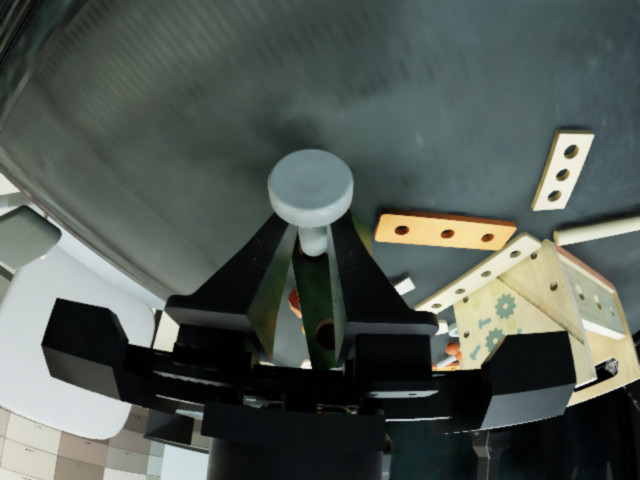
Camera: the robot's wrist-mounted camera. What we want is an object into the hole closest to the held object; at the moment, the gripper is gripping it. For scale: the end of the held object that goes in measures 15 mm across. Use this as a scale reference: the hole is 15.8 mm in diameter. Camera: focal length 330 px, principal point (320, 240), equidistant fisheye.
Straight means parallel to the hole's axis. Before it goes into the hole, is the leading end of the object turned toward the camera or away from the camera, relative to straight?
toward

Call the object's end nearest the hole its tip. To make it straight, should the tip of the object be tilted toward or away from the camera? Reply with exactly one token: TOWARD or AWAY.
AWAY
